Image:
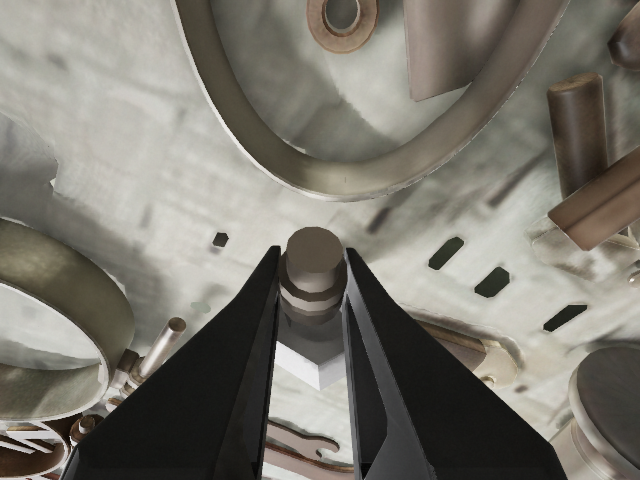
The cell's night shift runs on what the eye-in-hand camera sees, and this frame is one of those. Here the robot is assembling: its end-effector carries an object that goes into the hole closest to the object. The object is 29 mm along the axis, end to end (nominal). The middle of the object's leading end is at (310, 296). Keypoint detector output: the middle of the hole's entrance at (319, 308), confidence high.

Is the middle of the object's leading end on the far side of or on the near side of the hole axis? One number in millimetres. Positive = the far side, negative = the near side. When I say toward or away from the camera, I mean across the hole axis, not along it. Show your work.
Leading end at (310, 296), hole at (319, 308)
Gap along the axis ≈ 4.0 mm
Pushed straight in, it lands at (311, 302)
Its miss has a component of 7.3 px to the far side
Scale that way ≈ 2.48 px/mm
Offset = 7.3 / 2.48 = 2.9 mm
Answer: 2.9
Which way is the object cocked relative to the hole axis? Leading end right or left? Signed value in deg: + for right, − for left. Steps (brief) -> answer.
Leading end at (310, 296)
20 mm back along its center line: (313, 265)
If it were straight, that would be at (307, 260)
The difference has a component of 5.7 px right
At about 3.33 px/mm, that's 5.7 / 3.33 = 1.7 mm
Its rear end leans asin(1.7 / 20) = 5° that way, so its leading end points left
Answer: -5
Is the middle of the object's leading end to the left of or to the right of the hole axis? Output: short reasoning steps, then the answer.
Leading end at (310, 296), hole at (319, 308)
Gap along the axis ≈ 4.0 mm
Pushed straight in, it lands at (311, 302)
Its miss has a component of 8.0 px left
Scale that way ≈ 2.84 px/mm
Offset = 8.0 / 2.84 = 2.8 mm
Answer: Left
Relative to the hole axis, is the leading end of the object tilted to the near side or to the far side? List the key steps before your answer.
Leading end at (310, 296)
20 mm back along its center line: (313, 265)
If it were straight, that would be at (307, 260)
The difference has a component of 5.4 px to the near side
At about 2.63 px/mm, that's 5.4 / 2.63 = 2.1 mm
Its rear end leans asin(2.1 / 20) = 6° that way, so its leading end points to the far side
Answer: Far side
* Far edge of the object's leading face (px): (309, 268)
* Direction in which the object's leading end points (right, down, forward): [-0.07, 0.59, 0.81]
